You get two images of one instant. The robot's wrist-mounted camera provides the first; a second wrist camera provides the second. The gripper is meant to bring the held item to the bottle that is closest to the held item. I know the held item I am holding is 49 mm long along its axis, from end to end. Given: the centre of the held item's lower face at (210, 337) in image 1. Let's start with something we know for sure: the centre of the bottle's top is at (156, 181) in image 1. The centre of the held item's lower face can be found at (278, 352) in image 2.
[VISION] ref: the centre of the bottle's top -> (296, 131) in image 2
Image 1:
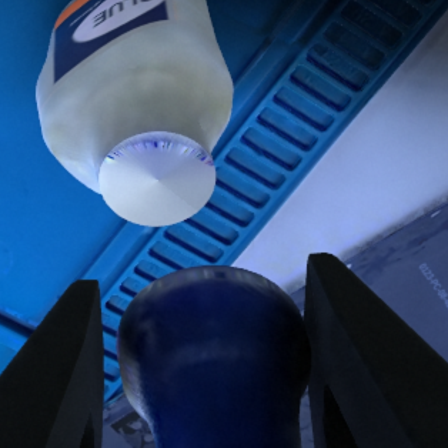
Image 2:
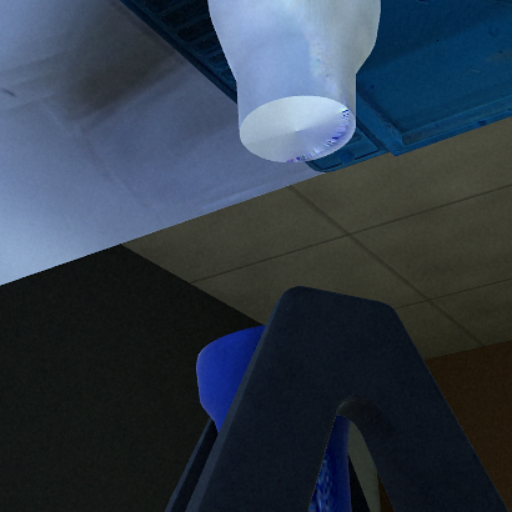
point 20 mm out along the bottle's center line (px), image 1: (164, 260)
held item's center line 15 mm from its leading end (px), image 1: (224, 427)
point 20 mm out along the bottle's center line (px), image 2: (304, 253)
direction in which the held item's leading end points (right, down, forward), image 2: [-0.09, -0.90, 0.44]
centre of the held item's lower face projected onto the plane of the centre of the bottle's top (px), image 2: (268, 145)
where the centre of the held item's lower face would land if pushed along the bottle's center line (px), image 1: (189, 193)
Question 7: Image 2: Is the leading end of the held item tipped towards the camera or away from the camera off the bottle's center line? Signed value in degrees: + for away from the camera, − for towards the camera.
-1
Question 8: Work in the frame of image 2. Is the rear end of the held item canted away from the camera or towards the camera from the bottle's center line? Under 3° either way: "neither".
neither
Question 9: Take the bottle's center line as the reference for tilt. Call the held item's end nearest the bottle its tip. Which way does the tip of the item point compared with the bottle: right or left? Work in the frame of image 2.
Left
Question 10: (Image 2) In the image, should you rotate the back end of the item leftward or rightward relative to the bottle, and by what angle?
Leftward, 3°
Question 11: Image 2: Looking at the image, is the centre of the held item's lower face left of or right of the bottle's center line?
left
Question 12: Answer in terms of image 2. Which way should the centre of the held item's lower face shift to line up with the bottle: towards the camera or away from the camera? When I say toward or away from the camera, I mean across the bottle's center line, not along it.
towards
